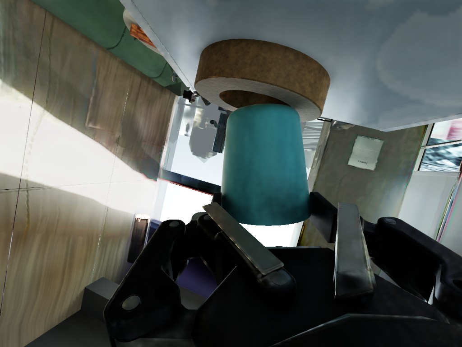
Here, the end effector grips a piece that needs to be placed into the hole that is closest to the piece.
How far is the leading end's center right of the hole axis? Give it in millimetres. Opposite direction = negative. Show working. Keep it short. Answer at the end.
Leading end at [262, 109], hole at [255, 105]
Gap along the axis ≈ 6.6 mm
Pushed straight in, it lands at [264, 101]
Its miss has a component of 7.5 px right
Scale that way ≈ 1.17 px/mm
Offset = 7.5 / 1.17 = 6.4 mm
Answer: +6.4
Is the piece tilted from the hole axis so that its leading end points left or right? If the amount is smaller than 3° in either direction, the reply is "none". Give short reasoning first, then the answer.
Leading end at [262, 109]
50 mm back along its center line: [263, 170]
If it were straight, that would be at [247, 169]
The difference has a component of 15.4 px right
At about 1.2 px/mm, that's 15.4 / 1.2 = 12.8 mm
Its rear end leans asin(12.8 / 50) = 15° that way, so its leading end points left
Answer: Left
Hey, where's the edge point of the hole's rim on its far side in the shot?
[254, 113]
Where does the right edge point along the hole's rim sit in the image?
[292, 113]
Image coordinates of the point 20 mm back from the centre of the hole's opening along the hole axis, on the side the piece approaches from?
[250, 127]
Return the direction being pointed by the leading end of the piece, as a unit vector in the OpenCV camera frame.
[-0.03, -1.00, -0.09]
